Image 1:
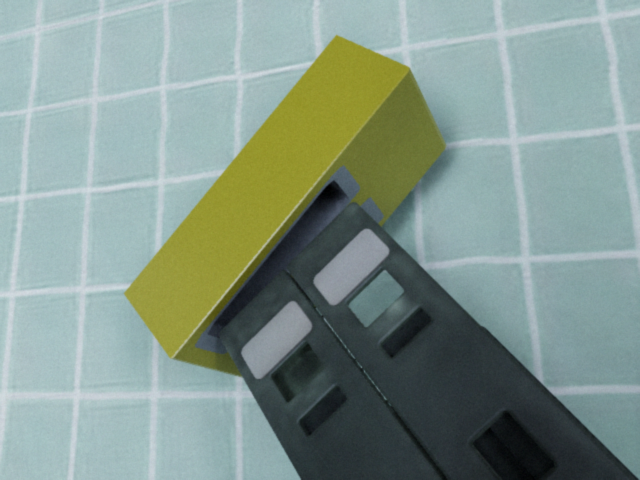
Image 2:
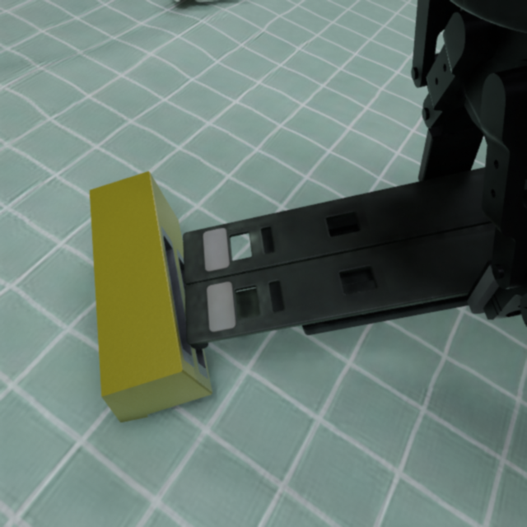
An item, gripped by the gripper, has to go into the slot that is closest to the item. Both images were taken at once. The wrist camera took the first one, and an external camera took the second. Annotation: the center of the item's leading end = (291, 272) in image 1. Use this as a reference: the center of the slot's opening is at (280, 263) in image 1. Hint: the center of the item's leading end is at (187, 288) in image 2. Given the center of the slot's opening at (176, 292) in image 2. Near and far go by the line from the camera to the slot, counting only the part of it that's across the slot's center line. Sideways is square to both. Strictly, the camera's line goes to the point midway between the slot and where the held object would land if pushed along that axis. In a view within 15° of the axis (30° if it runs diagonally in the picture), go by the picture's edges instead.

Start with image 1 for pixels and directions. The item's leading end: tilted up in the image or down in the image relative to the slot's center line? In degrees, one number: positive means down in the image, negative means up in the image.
-8

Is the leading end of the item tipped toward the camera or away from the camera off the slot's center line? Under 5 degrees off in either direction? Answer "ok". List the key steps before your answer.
If it were straight, the item would be seen about 55° from end-on
It's seen about 54° from end-on
Its rear end leans 55 - 54 = 1° toward the camera, so its leading end points away from the camera
=> ok
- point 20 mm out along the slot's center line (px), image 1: (319, 299)
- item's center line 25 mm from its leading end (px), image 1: (334, 328)
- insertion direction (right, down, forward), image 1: [-0.63, -0.52, 0.58]
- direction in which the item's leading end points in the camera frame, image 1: [-0.53, -0.61, 0.60]
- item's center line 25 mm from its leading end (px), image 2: (237, 278)
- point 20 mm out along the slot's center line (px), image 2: (216, 280)
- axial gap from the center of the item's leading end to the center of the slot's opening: 5.6 mm
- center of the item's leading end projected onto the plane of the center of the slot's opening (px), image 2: (176, 292)
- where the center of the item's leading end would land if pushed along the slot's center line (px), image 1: (281, 262)

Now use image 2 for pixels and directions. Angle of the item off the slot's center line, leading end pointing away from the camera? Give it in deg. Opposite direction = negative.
5

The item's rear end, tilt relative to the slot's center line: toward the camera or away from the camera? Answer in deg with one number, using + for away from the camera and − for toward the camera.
-5

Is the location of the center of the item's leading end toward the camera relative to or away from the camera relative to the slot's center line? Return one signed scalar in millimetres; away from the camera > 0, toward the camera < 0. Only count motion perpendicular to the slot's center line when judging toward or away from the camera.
0.4
